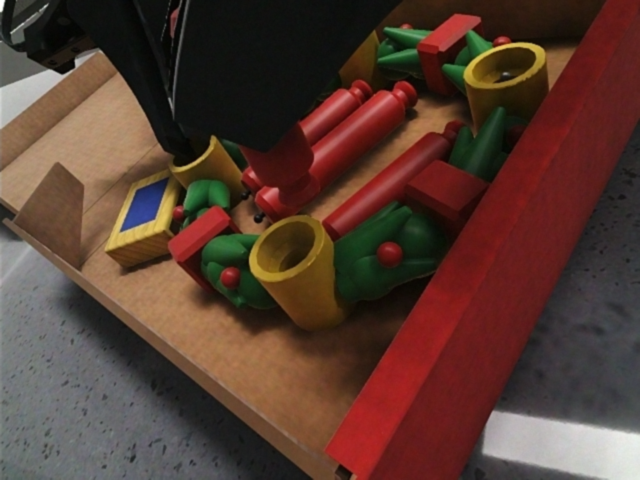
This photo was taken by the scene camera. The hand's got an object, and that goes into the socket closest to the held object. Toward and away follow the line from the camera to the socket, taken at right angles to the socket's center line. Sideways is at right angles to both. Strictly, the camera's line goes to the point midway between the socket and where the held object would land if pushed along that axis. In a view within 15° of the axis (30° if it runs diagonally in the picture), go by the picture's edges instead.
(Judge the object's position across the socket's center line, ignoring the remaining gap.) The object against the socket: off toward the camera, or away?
away

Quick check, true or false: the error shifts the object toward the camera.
False

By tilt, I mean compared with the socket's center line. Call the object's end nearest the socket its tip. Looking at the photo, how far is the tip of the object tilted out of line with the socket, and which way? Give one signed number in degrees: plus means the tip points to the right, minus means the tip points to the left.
-3°

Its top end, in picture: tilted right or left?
right

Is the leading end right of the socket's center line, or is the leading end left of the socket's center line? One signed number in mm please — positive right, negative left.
12

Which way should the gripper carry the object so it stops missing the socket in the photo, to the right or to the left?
It should carry it to the left.

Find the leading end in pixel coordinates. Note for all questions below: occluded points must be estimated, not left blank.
(301, 195)

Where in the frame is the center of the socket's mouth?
(285, 246)

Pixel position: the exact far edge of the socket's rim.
(274, 229)

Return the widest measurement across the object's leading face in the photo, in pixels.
44 px

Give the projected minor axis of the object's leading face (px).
24 px

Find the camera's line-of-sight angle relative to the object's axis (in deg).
56 degrees

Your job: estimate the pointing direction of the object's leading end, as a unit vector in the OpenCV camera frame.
[0.37, 0.67, 0.64]

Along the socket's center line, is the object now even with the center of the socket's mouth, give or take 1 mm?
no

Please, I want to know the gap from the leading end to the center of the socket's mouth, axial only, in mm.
9 mm

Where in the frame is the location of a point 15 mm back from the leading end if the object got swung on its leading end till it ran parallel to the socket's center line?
(275, 154)

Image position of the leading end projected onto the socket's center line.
(269, 225)

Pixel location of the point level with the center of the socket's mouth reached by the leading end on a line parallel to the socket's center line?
(315, 217)

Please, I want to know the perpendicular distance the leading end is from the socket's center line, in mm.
12 mm
